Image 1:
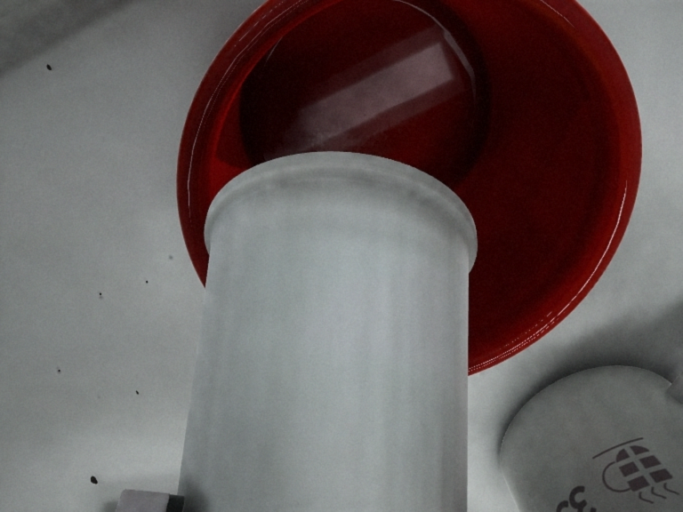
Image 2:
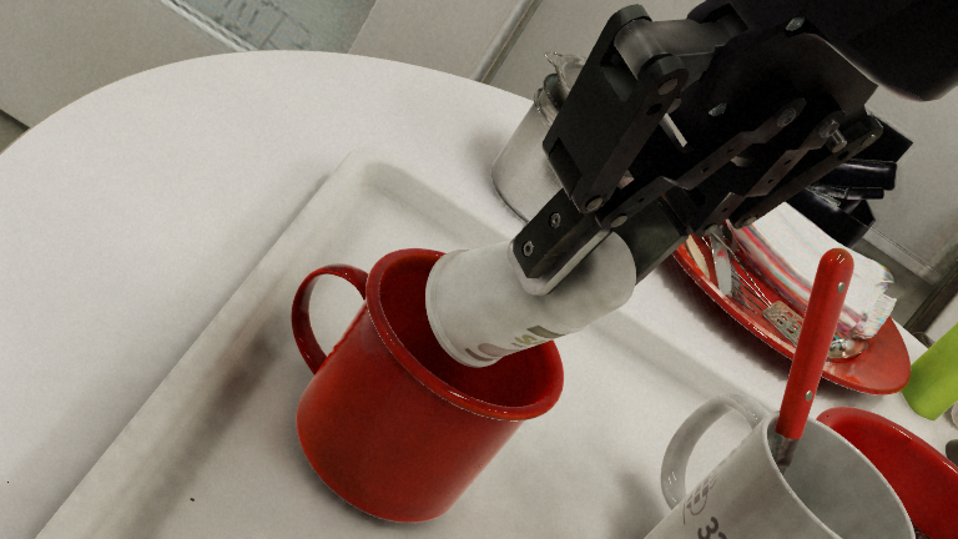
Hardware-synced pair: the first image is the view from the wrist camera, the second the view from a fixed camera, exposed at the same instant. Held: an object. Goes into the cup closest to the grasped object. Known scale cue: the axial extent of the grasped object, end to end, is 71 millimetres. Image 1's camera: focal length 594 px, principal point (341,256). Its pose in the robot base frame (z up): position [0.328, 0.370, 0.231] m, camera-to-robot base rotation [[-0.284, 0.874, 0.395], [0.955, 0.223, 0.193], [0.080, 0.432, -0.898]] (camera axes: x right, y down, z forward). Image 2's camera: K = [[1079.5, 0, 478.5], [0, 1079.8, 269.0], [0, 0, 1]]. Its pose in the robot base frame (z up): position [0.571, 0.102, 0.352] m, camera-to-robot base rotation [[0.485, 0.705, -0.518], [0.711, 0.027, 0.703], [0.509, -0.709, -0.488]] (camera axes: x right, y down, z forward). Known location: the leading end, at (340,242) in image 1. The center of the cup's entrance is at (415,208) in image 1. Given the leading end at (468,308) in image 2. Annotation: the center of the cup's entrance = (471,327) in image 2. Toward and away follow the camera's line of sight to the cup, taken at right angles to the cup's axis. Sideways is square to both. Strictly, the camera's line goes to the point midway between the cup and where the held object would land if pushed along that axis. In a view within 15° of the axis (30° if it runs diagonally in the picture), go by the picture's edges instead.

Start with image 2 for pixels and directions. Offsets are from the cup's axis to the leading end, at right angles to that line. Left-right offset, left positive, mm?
5 mm

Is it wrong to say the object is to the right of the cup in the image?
Yes

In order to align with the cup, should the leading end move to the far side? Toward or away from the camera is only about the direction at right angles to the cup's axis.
yes

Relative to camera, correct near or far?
Far

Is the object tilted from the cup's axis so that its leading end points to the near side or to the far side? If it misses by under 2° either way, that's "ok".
far side

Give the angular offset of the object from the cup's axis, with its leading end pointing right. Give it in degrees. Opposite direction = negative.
-26

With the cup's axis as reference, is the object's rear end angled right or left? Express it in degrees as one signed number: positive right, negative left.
26
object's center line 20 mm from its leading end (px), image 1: (333,350)
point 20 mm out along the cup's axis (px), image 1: (438,252)
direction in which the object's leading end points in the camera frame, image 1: [0.06, -0.83, 0.55]
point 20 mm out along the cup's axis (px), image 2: (497,292)
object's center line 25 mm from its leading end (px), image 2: (516,294)
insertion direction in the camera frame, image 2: [-0.51, 0.71, 0.49]
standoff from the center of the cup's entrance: 15 mm
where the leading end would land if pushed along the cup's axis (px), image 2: (448,336)
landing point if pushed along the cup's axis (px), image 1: (334,210)
